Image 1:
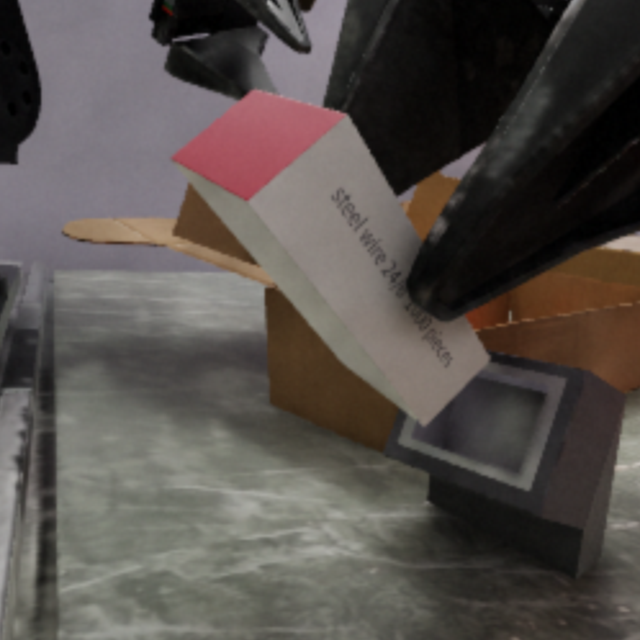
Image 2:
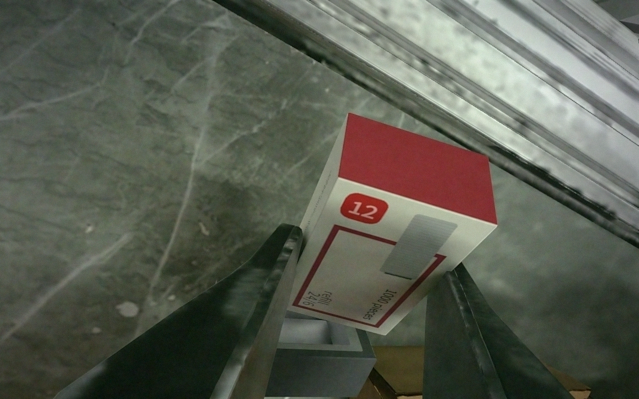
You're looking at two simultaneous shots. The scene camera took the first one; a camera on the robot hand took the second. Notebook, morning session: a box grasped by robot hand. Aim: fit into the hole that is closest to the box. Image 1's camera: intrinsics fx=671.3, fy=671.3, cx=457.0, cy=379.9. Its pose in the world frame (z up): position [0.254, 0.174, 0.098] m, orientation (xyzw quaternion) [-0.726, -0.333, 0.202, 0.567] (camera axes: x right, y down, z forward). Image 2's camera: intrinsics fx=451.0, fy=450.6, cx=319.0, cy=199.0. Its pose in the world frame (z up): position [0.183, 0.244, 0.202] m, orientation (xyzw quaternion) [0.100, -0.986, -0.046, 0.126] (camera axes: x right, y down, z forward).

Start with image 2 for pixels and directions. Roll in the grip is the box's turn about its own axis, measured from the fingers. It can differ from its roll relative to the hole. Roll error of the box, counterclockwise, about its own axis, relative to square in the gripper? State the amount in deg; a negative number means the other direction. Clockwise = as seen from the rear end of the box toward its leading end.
+1
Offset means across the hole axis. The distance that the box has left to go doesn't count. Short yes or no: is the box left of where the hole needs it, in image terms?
No
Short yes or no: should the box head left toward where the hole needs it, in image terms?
Yes
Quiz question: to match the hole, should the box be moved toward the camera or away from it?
Away from it
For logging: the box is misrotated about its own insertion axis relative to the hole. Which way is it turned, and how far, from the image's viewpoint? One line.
clockwise 14 degrees
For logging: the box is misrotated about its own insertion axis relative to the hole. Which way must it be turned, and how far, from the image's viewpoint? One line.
counterclockwise 14 degrees
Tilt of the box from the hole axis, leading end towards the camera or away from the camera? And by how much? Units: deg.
away, 20°
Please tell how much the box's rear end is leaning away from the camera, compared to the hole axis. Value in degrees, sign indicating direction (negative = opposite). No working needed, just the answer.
-20
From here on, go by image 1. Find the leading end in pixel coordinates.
(412, 361)
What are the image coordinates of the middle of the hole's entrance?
(475, 413)
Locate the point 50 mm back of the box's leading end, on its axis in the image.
(304, 211)
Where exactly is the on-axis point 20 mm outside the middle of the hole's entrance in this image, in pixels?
(428, 392)
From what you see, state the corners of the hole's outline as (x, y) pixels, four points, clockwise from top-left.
(438, 359), (549, 385), (518, 476), (410, 438)
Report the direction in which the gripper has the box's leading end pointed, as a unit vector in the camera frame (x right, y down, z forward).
[0.39, 0.59, 0.71]
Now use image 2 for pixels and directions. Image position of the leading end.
(335, 291)
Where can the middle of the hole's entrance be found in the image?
(294, 317)
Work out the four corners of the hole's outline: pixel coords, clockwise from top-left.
(241, 291), (335, 298), (350, 345), (245, 340)
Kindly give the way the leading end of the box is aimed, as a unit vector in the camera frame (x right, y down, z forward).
[-0.27, 0.60, 0.76]
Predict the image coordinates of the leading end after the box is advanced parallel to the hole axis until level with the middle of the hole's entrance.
(318, 332)
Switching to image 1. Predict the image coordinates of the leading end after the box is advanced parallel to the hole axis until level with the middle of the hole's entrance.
(461, 385)
